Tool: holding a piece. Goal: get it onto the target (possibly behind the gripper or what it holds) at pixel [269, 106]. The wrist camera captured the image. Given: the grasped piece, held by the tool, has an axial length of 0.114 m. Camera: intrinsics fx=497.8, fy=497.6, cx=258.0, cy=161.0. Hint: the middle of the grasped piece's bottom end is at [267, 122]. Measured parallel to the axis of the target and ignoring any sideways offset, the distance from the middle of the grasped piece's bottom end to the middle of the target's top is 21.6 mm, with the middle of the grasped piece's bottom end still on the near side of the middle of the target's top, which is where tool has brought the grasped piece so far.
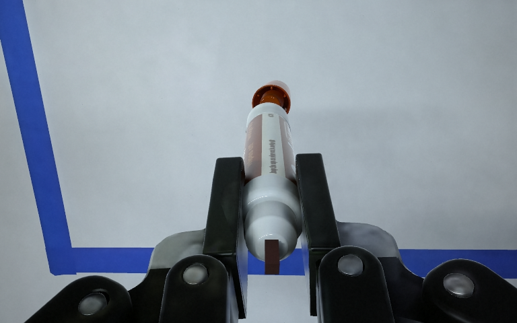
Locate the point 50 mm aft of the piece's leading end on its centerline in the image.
[269, 164]
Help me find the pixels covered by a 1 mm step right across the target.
2.2
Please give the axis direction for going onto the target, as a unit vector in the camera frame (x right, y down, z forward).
[0.14, -0.32, 0.94]
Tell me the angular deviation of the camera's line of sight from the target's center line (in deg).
14°
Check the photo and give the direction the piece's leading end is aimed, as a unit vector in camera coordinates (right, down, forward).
[0.01, -0.34, 0.94]
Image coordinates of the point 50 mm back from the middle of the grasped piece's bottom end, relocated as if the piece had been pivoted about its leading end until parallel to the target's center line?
[249, 160]
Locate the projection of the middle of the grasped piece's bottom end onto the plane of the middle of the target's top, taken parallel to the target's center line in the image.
[273, 111]
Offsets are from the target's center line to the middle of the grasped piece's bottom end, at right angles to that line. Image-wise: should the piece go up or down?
Up
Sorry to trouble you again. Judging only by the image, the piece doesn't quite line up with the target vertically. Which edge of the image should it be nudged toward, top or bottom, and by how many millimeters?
Top, 2.3 mm
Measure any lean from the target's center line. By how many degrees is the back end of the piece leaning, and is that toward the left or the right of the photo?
7°, toward the right.
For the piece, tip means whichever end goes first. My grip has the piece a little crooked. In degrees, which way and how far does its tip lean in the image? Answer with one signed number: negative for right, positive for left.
7°
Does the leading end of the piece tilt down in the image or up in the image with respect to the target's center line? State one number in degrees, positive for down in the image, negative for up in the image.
-1
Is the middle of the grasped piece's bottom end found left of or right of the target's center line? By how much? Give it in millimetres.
right, 1.7 mm
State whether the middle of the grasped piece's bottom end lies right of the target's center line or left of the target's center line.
right
